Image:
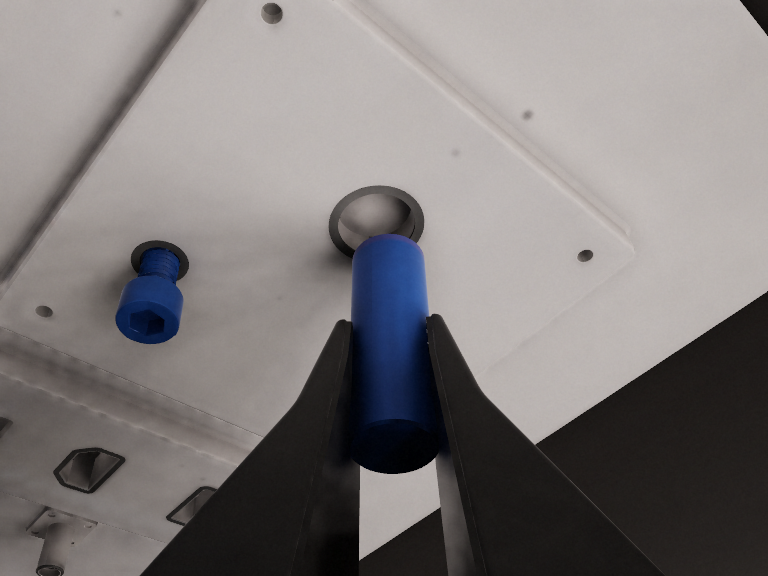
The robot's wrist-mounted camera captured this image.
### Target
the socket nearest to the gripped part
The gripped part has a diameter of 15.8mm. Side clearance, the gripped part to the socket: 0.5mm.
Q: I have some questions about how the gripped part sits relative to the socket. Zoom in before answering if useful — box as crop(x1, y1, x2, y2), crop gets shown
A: crop(210, 130, 580, 500)
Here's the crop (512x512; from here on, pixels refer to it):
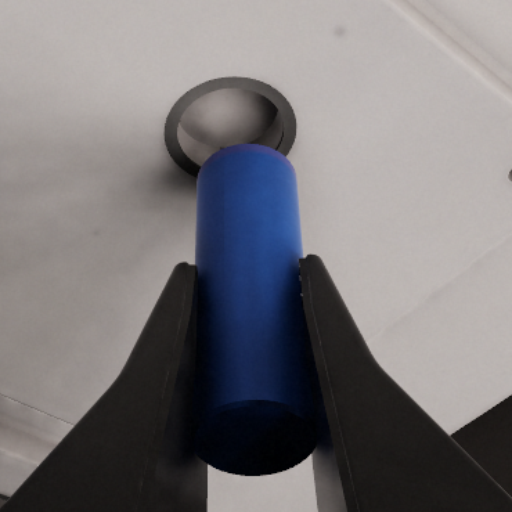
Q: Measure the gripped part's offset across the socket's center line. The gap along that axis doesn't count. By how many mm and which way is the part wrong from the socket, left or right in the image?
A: 1.5 mm right
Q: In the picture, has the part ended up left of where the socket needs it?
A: No
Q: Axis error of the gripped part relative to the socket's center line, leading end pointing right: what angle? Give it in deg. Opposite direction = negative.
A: 4
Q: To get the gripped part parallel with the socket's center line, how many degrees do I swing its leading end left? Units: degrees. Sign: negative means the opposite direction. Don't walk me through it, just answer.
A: 4
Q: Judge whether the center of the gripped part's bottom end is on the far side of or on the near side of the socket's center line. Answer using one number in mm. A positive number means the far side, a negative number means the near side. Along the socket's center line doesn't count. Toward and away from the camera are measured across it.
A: 5.2
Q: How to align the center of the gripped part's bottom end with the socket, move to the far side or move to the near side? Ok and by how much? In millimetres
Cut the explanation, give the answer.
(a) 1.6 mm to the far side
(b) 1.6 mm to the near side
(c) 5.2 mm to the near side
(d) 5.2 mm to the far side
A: c
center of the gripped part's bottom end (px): [246, 180]
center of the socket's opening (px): [230, 132]
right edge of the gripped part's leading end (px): [296, 176]
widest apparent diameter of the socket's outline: 107 px
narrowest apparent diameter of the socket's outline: 86 px
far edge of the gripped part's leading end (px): [251, 217]
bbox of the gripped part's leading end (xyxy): [197, 141, 296, 217]
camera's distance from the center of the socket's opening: 16.0 cm
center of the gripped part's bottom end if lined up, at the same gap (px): [233, 156]
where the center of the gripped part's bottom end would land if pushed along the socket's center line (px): [243, 156]
